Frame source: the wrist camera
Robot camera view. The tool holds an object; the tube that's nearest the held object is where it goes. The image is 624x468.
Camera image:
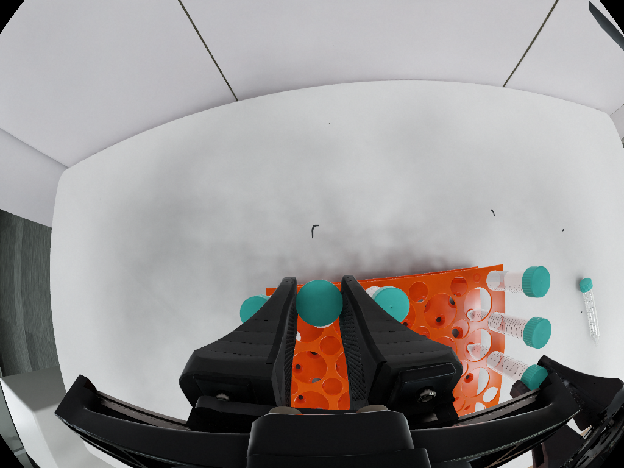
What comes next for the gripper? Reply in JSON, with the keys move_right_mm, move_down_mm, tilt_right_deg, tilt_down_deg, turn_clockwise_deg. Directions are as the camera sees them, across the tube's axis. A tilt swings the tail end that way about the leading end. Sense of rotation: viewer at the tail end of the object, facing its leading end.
{"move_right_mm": 0.0, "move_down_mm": 7.8, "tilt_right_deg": -6, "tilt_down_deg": 3, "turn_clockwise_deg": 0}
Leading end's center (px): (318, 301)
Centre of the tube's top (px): (321, 313)
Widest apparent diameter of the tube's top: 31 px
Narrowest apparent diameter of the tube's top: 30 px
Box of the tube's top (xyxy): [305, 297, 336, 328]
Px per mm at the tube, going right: 1.9
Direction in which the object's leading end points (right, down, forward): [0.00, 0.20, 0.98]
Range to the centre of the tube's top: 13.9 cm
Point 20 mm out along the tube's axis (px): (318, 319)
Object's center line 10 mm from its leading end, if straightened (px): (317, 304)
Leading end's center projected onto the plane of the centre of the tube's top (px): (321, 298)
